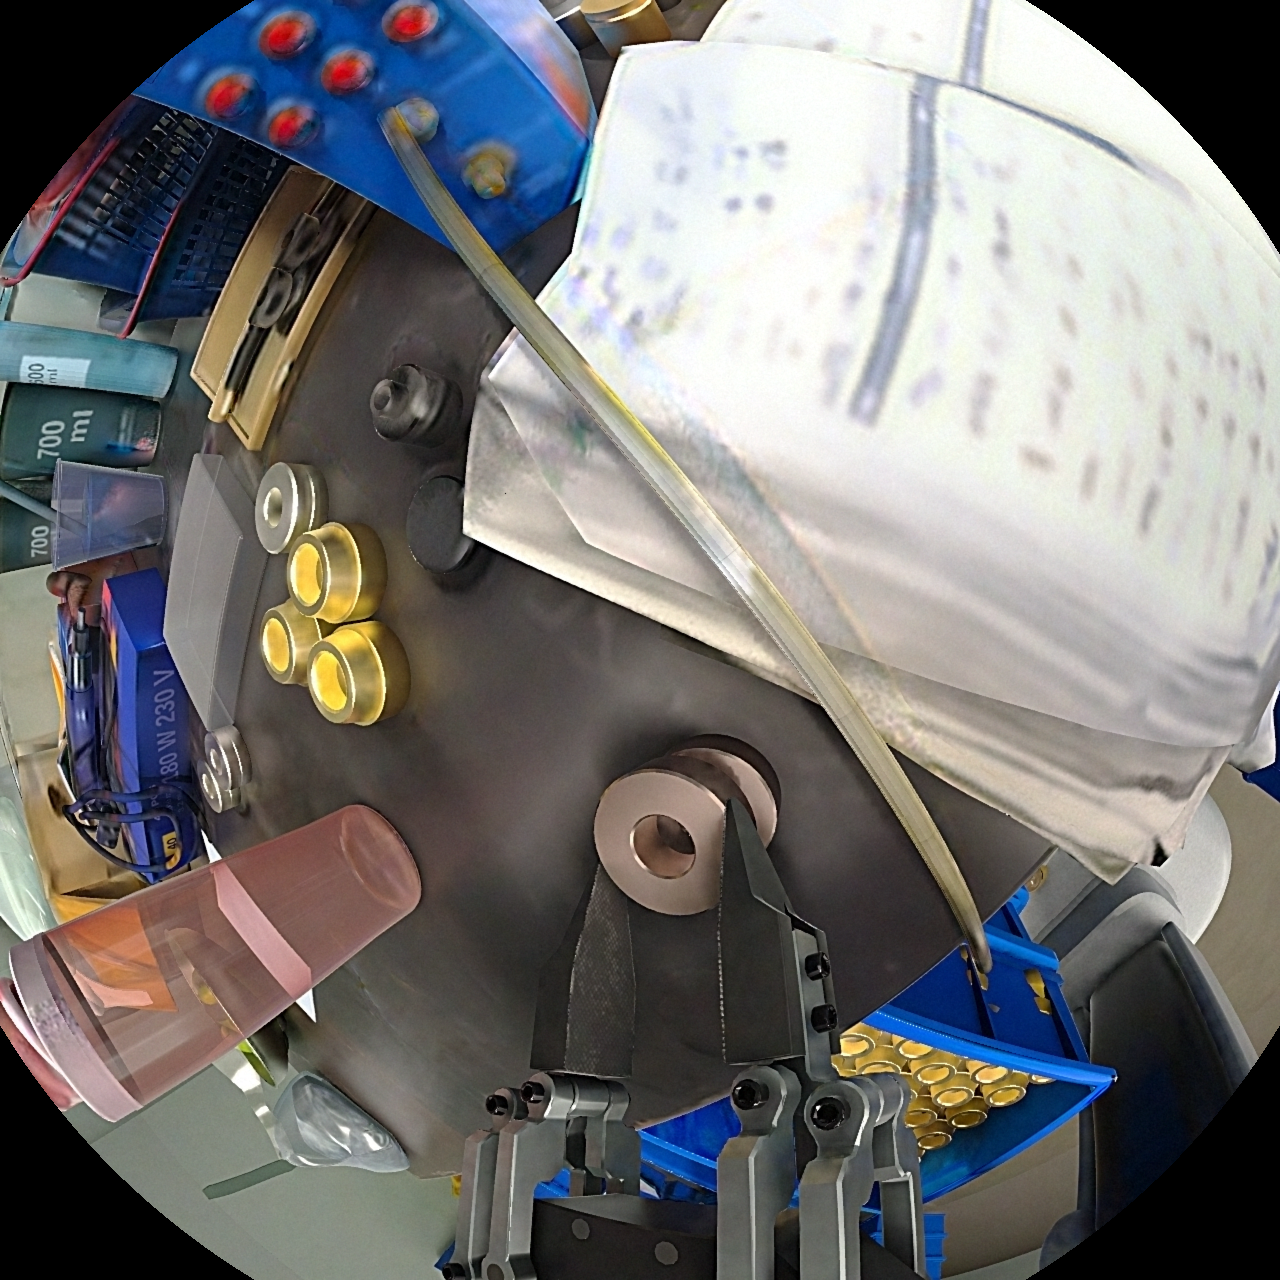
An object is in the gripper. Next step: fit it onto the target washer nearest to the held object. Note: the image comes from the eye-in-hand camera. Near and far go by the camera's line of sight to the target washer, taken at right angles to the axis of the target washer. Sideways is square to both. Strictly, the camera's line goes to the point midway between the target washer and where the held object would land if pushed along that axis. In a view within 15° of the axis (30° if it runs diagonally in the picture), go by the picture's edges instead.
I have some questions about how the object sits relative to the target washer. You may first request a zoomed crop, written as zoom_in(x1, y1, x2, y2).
zoom_in(570, 700, 820, 950)
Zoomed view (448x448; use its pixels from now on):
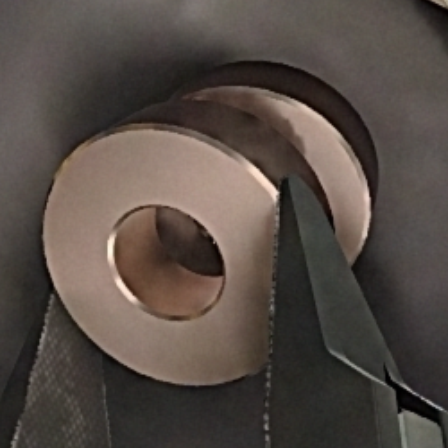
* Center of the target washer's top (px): (242,206)
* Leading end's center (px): (205,227)
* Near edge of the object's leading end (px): (266,119)
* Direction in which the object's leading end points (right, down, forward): [0.47, -0.06, 0.88]
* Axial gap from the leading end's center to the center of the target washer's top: 0.010 m
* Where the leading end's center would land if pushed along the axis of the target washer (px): (224,196)
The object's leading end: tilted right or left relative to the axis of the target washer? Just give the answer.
Right
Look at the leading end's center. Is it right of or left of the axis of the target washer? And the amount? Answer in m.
0.003 m left
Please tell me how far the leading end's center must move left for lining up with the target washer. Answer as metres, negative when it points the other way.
-0.003
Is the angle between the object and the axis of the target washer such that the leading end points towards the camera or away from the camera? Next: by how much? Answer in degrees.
1.3° away
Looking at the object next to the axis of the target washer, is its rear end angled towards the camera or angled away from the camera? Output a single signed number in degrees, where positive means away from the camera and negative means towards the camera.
-1.3
